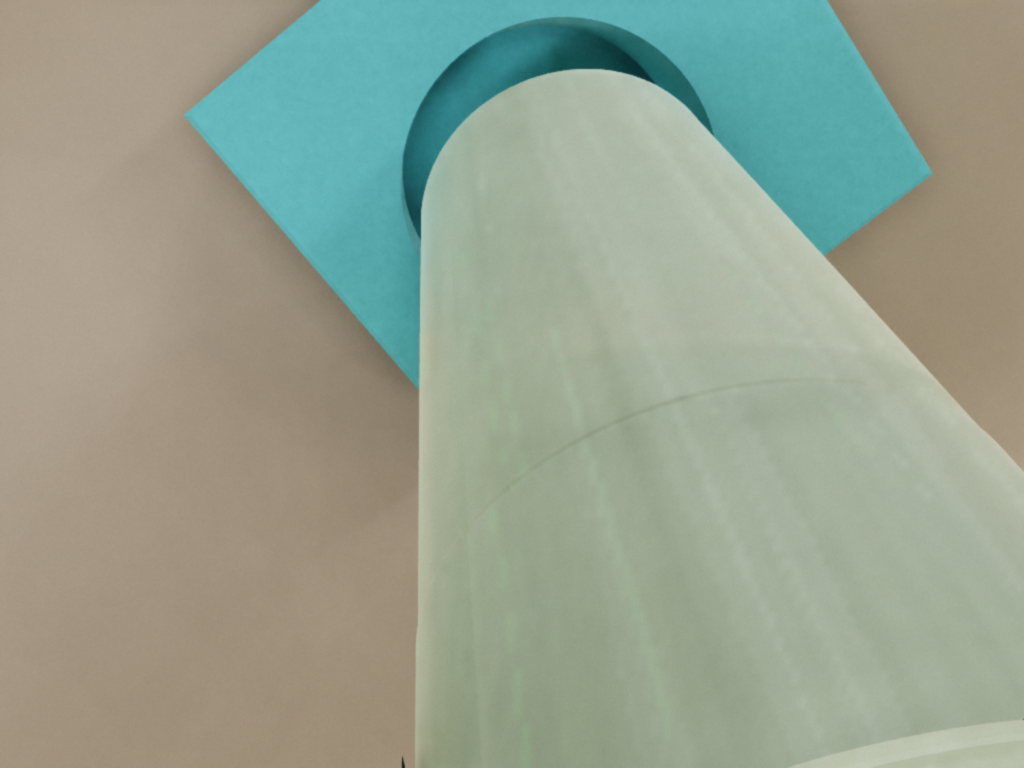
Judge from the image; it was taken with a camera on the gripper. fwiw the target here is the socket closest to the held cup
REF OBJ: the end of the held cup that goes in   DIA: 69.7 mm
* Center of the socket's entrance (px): (561, 187)
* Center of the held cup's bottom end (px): (570, 211)
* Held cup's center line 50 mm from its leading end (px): (621, 348)
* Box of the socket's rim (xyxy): [400, 17, 718, 342]

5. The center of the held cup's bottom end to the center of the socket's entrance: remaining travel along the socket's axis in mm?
Unclear when looking along the axis: about 2 to 27 mm. A side view would settle it.
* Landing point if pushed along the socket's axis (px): (563, 205)

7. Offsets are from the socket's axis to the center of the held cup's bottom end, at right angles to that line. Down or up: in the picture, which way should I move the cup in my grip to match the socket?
up

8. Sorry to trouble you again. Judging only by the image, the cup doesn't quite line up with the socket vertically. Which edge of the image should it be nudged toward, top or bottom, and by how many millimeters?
Top, 4.1 mm

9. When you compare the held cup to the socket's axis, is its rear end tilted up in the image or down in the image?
Down

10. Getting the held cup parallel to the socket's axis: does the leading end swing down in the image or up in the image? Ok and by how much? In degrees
Down, 22°
